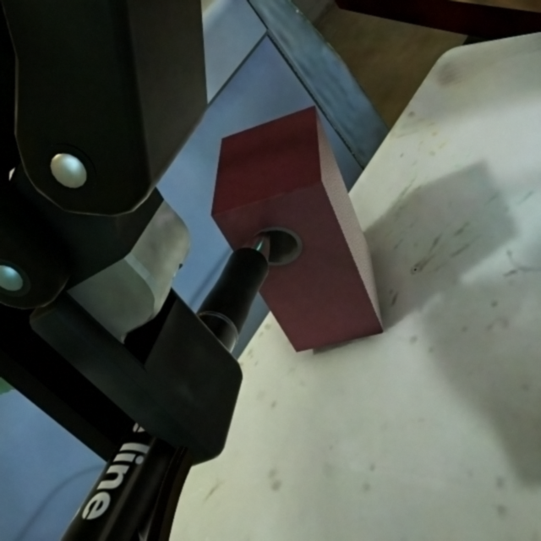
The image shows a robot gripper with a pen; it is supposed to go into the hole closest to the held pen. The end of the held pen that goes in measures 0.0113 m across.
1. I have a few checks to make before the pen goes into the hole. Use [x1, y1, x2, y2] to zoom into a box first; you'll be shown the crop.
[180, 160, 370, 350]
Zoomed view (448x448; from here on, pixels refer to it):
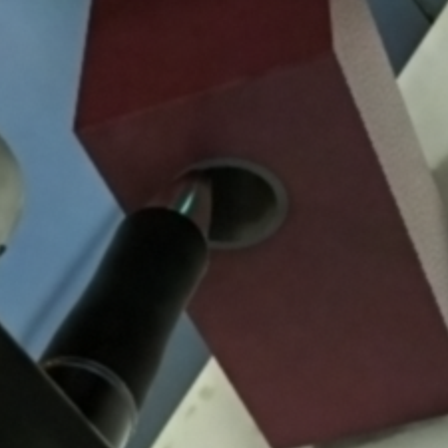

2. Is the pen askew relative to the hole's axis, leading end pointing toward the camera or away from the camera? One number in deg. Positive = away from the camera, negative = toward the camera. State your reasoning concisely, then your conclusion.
Leading end at (198, 178)
30 mm back along its center line: (138, 294)
If it were straight, that would be at (192, 359)
The difference has a component of 51.0 px toward the camera
At about 5.98 px/mm, that's 51.0 / 5.98 = 8.5 mm
Its back end leans asin(8.5 / 30) = 16° that way, so its leading end points away from the camera
So: +16

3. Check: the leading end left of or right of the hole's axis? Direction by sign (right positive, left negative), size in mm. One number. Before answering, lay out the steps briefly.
Leading end at (198, 178), hole at (225, 205)
Gap along the axis ≈ 0.5 mm
Pushed straight in, it lands at (199, 176)
Its miss has a component of 27.1 px left
Scale that way ≈ 7.68 px/mm
Offset = 27.1 / 7.68 = 3.5 mm
So: -3.5

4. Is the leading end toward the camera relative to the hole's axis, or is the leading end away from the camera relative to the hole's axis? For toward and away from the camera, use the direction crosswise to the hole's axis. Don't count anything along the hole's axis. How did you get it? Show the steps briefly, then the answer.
Leading end at (198, 178), hole at (225, 205)
Gap along the axis ≈ 0.5 mm
Pushed straight in, it lands at (199, 176)
Its miss has a component of 28.1 px toward the camera
Scale that way ≈ 5.65 px/mm
Offset = 28.1 / 5.65 = 5.0 mm
So: toward

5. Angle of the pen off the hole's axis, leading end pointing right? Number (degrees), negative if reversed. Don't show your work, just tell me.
+11

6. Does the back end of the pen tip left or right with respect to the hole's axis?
left
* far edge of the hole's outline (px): (224, 242)
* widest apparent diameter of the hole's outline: 104 px
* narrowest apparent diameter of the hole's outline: 75 px
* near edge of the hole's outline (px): (226, 166)
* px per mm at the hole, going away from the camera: 5.5
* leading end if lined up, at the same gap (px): (225, 207)
